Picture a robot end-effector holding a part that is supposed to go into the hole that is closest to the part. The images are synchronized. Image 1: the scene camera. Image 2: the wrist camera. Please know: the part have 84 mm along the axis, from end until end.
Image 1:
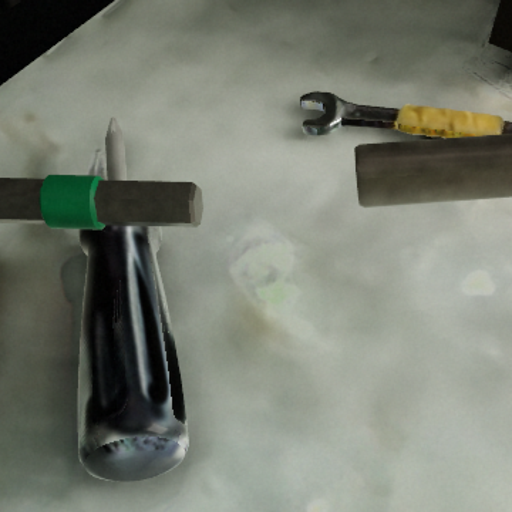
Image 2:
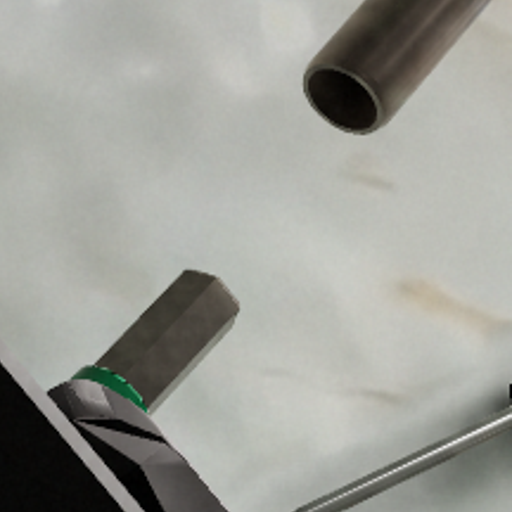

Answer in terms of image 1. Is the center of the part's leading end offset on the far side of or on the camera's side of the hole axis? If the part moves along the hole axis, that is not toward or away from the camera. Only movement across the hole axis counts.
camera's side
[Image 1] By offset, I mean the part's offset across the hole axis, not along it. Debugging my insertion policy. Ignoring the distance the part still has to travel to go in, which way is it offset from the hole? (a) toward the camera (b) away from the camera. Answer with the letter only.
a
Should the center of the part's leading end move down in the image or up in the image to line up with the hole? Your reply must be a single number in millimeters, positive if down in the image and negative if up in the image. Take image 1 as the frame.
-3.1
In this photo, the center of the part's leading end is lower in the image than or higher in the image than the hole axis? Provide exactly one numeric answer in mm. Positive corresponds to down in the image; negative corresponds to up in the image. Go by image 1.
+3.1
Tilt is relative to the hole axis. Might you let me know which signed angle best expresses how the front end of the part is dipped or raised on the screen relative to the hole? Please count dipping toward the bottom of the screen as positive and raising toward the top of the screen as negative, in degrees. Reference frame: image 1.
+5°
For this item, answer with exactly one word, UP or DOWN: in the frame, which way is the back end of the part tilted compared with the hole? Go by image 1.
UP
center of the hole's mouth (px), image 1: (357, 176)
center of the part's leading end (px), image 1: (198, 204)
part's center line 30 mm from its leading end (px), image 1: (42, 201)
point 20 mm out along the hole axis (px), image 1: (255, 184)
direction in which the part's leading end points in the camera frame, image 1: [1.00, 0.02, 0.03]
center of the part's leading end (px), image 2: (212, 294)
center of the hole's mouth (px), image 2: (342, 99)
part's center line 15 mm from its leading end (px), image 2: (135, 376)
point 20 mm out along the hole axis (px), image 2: (248, 207)
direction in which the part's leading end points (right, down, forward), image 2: [0.67, -0.64, 0.36]
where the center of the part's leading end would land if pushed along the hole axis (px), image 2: (359, 123)
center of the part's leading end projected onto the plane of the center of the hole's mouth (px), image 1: (358, 193)
